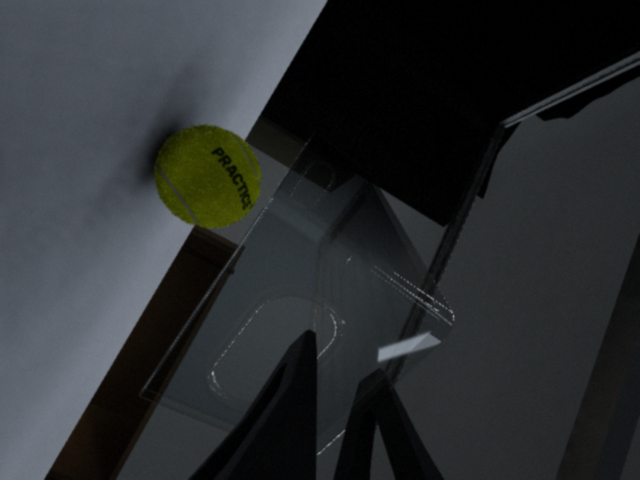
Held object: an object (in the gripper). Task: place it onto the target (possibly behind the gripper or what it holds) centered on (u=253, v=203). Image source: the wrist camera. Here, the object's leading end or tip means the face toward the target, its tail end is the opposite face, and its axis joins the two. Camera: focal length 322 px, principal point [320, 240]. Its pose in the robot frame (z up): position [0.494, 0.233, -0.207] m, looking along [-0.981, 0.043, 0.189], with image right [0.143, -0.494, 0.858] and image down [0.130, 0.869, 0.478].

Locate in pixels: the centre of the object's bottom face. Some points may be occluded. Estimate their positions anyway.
[266, 203]

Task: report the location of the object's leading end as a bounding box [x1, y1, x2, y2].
[131, 129, 315, 405]

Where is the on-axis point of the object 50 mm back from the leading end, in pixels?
[325, 243]

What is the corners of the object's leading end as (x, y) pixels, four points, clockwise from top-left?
[315, 129], [273, 195], [131, 405], [264, 205]

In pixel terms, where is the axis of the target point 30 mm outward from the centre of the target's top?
[292, 224]

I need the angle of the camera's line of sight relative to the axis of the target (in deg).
88°

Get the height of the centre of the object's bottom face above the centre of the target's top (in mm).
7.3 mm

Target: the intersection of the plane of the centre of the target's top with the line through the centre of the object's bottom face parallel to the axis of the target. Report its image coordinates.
[256, 198]

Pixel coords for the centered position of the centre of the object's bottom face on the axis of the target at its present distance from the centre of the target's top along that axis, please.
[263, 208]

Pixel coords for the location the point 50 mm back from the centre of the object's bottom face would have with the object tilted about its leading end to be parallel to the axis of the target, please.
[328, 238]

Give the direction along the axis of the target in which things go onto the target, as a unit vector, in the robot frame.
[0.00, 0.00, -1.00]

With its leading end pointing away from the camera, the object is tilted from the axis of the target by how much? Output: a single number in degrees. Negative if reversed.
-1

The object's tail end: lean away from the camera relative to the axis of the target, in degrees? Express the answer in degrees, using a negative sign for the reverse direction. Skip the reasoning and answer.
1

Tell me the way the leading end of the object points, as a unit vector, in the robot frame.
[0.01, -0.08, -1.00]

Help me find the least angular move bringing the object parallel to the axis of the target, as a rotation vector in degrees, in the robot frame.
[5, 1, 0]

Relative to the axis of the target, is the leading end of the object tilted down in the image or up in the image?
Up

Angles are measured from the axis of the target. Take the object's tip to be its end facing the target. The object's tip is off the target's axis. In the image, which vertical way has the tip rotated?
Up

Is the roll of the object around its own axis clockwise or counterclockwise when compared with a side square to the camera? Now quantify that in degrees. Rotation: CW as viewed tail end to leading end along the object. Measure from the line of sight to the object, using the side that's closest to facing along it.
Counterclockwise, 20°

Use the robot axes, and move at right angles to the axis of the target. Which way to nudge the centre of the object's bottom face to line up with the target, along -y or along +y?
+y
